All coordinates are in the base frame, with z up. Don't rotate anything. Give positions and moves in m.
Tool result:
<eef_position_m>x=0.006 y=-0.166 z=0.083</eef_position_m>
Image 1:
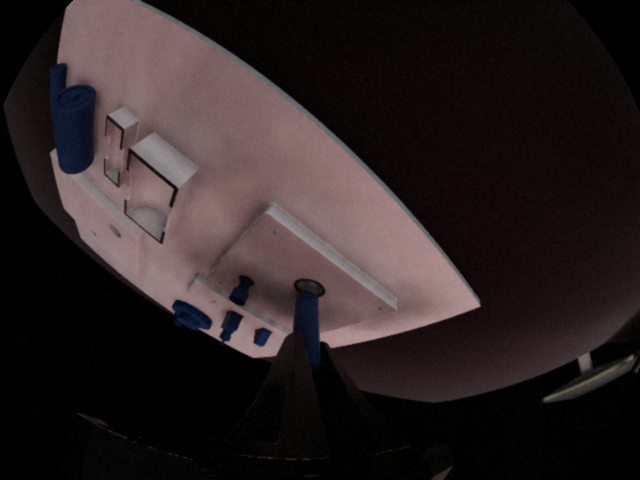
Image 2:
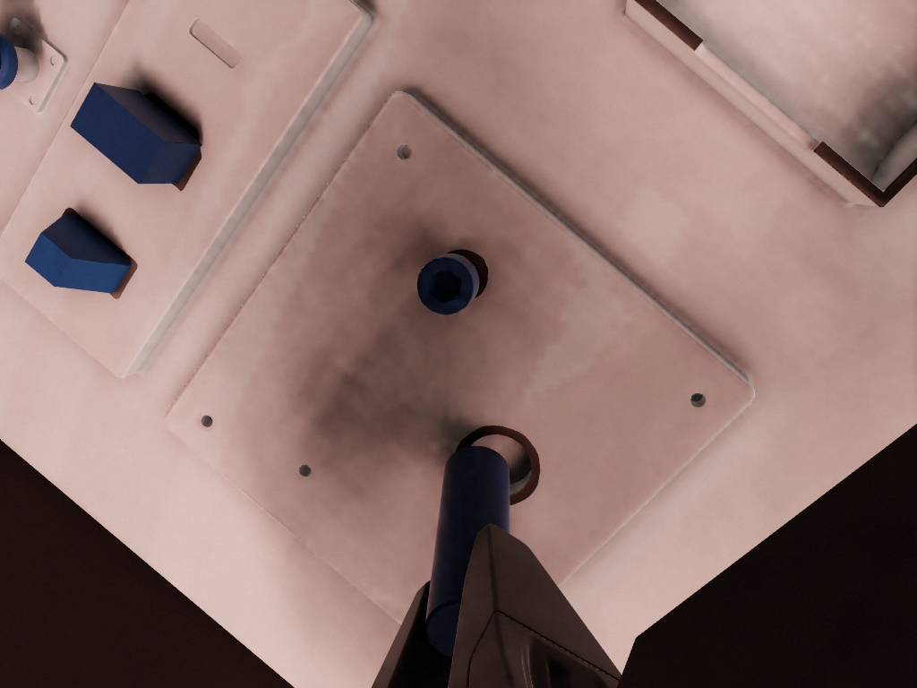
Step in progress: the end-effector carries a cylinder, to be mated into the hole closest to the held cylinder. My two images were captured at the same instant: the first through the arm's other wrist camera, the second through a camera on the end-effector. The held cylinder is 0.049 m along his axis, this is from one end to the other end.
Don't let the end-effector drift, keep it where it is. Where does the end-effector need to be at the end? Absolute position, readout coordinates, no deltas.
x=0.006 y=-0.166 z=0.083
